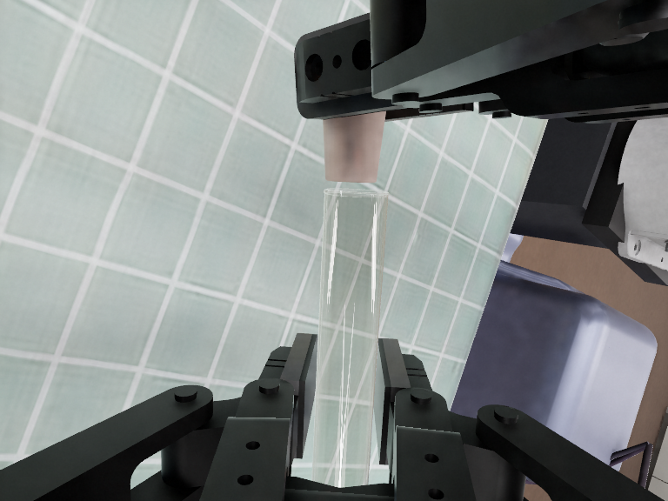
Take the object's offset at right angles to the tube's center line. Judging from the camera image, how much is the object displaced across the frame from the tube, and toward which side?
1.8 mm toward the left
